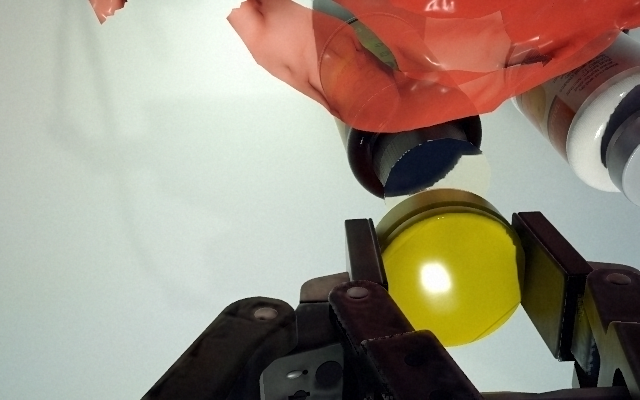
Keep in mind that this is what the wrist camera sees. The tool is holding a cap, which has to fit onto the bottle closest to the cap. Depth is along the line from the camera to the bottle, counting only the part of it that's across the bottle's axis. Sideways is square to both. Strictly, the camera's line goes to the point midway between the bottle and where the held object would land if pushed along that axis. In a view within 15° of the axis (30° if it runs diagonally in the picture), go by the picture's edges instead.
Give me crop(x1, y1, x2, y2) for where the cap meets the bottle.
crop(230, 70, 560, 400)
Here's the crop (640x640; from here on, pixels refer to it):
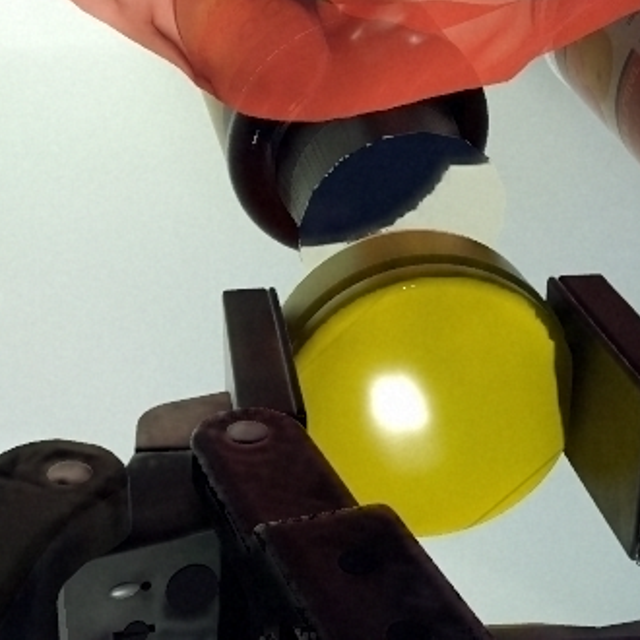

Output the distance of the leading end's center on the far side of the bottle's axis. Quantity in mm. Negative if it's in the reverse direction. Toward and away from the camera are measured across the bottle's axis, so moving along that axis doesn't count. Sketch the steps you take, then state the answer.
Leading end at (405, 360), bottle at (402, 226)
Gap along the axis ≈ 38.4 mm
Pushed straight on, it lands at (337, 214)
Its miss has a component of 39.9 px towards the camera
Scale that way ≈ 4.8 px/mm
Offset = 39.9 / 4.8 = 8.3 mm
Answer: -8.3

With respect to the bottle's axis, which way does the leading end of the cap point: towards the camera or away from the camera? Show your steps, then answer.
If it were straight, the cap would be seen about 43° from end-on
It's seen about 30° from end-on
Its rear end leans 43 - 30 = 13° towards the camera, so its leading end points away from the camera
Answer: away

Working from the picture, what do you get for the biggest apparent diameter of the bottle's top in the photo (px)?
216 px

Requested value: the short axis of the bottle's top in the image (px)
168 px

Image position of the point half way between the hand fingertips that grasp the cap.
(406, 346)

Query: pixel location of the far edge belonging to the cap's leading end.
(460, 466)

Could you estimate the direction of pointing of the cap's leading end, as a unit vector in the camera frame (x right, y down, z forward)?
[-0.03, -0.38, 0.92]

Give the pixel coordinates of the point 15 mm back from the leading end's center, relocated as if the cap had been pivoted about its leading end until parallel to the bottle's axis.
(439, 433)

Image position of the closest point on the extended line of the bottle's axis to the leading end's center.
(481, 371)
